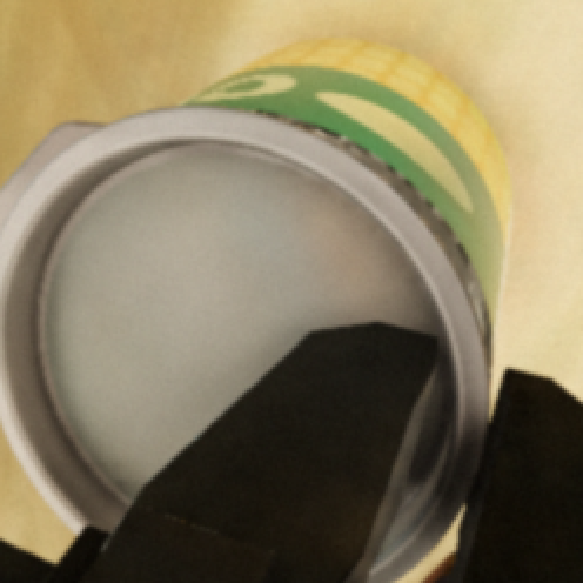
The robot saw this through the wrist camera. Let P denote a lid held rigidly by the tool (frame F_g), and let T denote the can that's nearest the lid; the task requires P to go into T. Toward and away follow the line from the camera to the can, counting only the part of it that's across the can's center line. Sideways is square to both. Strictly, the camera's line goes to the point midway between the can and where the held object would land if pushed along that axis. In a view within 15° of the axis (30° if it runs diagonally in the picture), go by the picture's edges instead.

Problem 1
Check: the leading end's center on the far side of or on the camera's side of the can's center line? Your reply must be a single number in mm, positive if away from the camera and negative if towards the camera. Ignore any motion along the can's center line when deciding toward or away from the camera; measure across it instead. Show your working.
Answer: Leading end at [231, 367], can at [257, 334]
Gap along the axis ≈ 11.9 mm
Pushed straight in, it lands at [263, 321]
Its miss has a component of 14.4 px towards the camera
Scale that way ≈ 5.76 px/mm
Offset = 14.4 / 5.76 = 2.5 mm
Final answer: -2.5

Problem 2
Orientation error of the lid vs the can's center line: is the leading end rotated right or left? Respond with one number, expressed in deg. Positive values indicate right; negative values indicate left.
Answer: 5

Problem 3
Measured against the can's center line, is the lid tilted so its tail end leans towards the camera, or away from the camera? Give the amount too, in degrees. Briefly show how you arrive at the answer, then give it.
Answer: If it were straight, the lid would be seen about 41° from end-on
It's seen about 31° from end-on
Its tail end leans 41 - 31 = 10° towards the camera, so its leading end points away from the camera
Final answer: 10° towards

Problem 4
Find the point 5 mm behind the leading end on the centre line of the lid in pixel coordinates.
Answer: [216, 383]

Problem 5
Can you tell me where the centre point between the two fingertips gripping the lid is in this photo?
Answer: [455, 430]

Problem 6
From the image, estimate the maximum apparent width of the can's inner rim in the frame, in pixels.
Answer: 444

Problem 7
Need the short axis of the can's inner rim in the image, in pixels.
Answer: 358

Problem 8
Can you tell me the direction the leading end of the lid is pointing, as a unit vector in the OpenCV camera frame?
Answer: [0.29, -0.23, 0.93]

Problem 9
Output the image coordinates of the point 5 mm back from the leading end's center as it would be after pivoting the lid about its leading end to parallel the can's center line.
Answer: [216, 390]

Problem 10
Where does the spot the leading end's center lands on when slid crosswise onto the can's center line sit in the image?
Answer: [225, 381]
